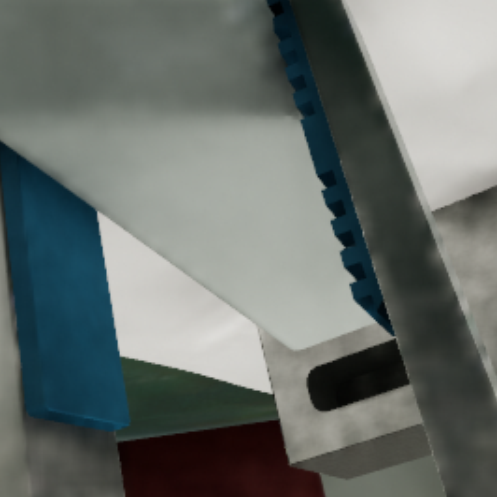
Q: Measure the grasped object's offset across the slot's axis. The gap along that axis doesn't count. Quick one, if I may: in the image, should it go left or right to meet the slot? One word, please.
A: left

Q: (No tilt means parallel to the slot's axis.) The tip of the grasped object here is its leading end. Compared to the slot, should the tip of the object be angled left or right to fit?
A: Right.

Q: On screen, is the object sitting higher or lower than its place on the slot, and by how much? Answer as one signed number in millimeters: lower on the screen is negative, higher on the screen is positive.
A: +11.8 mm

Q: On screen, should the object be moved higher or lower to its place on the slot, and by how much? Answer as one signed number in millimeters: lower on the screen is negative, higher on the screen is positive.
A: -11.8 mm

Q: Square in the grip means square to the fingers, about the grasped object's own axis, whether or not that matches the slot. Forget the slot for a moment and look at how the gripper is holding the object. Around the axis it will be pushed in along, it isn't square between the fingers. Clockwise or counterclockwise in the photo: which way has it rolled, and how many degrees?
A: counterclockwise, 2 degrees

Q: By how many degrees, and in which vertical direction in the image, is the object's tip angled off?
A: 2° down
